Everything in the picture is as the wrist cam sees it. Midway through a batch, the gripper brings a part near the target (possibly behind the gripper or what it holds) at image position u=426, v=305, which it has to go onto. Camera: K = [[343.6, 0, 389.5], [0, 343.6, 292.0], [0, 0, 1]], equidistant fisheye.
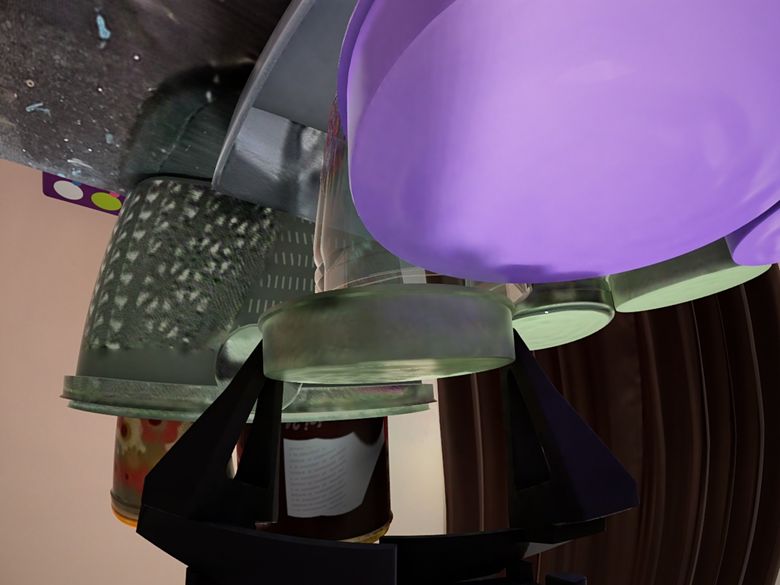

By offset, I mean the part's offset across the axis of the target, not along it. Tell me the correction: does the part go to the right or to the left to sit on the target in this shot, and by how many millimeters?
To the right, 16.1 millimeters

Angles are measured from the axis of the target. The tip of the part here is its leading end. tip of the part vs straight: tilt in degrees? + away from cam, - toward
+2°

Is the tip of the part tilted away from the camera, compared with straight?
Yes

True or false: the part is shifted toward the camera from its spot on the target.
True
